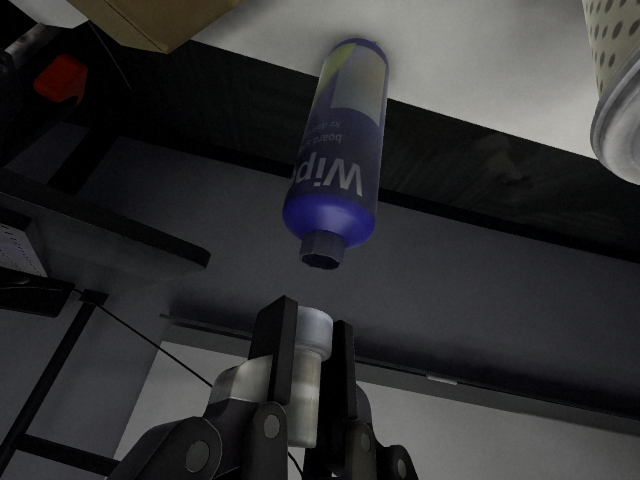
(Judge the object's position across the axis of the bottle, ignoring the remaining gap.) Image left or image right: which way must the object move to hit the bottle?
Image right
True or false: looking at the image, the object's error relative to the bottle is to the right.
False
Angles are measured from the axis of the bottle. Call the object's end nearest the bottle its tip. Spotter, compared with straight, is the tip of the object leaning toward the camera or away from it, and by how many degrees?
Away from the camera, 16°
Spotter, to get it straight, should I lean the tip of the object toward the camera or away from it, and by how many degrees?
Toward the camera, 16°
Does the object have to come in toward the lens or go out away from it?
in
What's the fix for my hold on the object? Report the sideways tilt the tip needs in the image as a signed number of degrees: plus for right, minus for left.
5°
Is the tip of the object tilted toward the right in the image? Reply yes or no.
no
